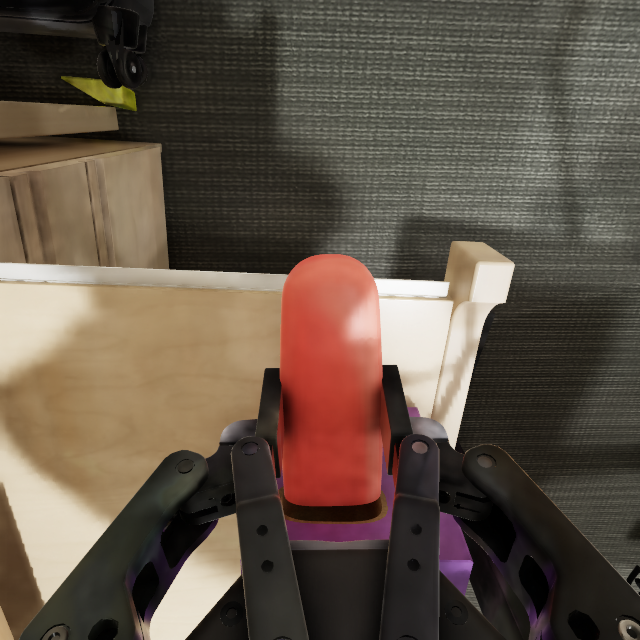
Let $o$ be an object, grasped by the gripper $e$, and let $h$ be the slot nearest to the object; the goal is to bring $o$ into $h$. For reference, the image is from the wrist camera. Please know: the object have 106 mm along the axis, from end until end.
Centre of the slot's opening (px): (331, 501)
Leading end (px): (332, 488)
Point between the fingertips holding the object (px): (330, 383)
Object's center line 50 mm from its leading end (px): (331, 394)
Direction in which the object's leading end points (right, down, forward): [0.02, 0.90, 0.44]
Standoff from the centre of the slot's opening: 3 mm
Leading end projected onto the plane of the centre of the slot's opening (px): (331, 493)
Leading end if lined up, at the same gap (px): (331, 496)
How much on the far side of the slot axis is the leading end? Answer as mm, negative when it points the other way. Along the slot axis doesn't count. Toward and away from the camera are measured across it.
4
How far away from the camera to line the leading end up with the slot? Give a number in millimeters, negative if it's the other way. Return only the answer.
-4
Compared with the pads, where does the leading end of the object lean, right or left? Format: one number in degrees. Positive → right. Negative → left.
1
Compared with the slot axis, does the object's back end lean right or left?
Left
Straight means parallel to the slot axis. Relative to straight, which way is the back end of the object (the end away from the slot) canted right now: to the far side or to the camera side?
Camera side
